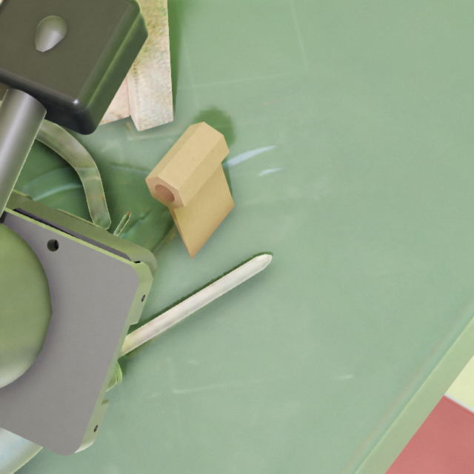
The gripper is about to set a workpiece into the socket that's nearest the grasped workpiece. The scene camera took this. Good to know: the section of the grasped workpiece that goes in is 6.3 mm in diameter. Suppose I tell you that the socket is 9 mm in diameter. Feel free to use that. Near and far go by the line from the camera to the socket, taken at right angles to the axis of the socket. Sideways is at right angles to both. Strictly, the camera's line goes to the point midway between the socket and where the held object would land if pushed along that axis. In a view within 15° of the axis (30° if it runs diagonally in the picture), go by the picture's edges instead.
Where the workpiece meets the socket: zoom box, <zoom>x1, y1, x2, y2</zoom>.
<zoom>70, 130, 200, 260</zoom>
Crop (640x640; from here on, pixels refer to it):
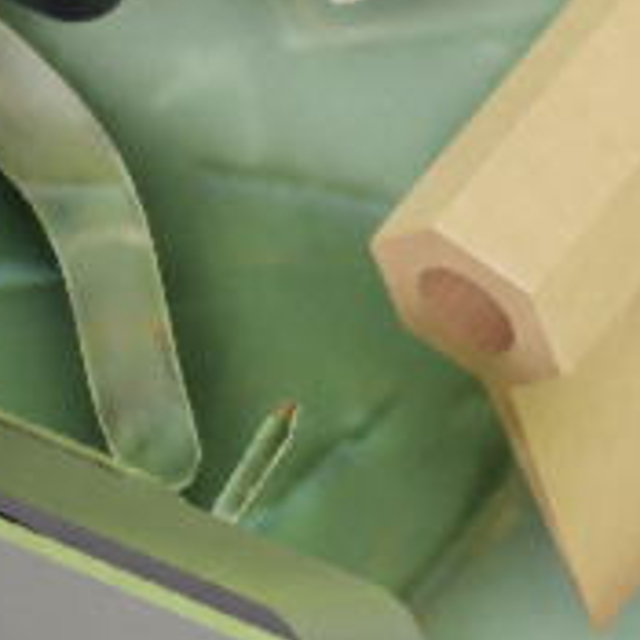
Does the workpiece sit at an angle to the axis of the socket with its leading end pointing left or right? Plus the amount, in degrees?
7 degrees left
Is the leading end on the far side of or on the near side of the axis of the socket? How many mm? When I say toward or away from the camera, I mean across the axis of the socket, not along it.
0 mm
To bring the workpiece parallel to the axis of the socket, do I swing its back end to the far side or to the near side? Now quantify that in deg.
1 degree to the near side
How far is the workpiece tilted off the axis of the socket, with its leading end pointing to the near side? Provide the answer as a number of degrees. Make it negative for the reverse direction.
+1
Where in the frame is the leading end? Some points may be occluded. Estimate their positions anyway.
(294, 405)
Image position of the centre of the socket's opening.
(466, 310)
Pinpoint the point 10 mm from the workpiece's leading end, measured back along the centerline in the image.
(230, 506)
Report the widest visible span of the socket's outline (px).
117
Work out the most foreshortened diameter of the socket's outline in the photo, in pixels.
55
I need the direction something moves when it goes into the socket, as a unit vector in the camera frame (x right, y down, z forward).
[0.55, -0.69, 0.47]
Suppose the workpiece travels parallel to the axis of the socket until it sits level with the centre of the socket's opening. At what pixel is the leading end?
(412, 263)
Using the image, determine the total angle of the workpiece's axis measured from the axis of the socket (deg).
7
